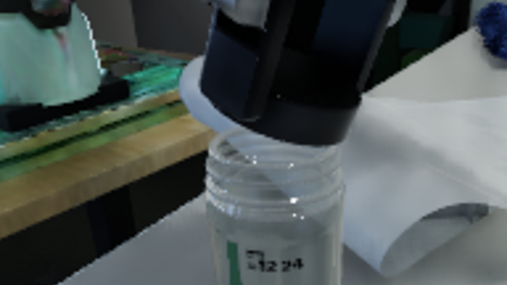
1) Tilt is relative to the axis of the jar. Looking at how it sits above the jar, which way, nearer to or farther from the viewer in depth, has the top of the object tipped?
Toward the viewer

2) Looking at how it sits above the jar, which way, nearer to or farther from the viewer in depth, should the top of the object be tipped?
Away from the viewer

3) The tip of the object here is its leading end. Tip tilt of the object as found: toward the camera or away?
As found, the tip is tilted 5° away from the camera.

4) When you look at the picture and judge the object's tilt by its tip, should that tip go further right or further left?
The tip should go further right.

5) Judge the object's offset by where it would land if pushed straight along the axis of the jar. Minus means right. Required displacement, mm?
2.0 mm
